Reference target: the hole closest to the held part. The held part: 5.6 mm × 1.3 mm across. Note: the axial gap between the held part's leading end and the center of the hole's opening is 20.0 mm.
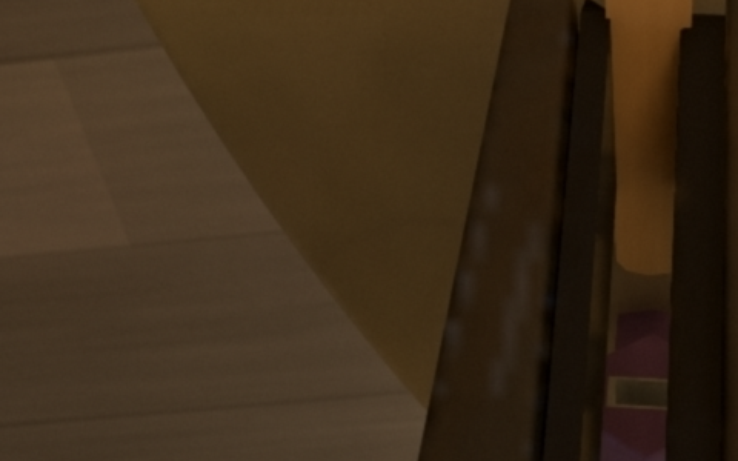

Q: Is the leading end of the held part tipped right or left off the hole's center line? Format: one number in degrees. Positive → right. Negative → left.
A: 0.9
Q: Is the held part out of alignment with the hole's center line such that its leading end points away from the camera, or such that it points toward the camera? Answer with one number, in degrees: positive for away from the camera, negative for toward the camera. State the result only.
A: 4.8
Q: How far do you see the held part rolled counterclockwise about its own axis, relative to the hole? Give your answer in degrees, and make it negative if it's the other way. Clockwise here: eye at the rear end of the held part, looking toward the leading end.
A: -0.5
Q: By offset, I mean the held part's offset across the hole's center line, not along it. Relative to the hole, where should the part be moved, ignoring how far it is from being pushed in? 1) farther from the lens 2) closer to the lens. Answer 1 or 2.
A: 2
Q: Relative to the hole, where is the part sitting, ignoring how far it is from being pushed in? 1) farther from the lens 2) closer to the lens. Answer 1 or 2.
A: 1
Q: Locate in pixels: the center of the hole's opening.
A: [649, 393]
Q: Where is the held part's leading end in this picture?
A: [648, 268]
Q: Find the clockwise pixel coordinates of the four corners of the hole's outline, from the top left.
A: [615, 379], [684, 382], [683, 407], [613, 404]
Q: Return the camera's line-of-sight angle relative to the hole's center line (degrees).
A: 23.9°
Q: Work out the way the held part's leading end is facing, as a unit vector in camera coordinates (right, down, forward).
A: [-0.01, 0.56, 0.83]
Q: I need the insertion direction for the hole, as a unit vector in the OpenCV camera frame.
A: [-0.03, 0.63, 0.78]
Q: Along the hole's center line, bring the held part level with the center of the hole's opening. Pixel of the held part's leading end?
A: [644, 365]
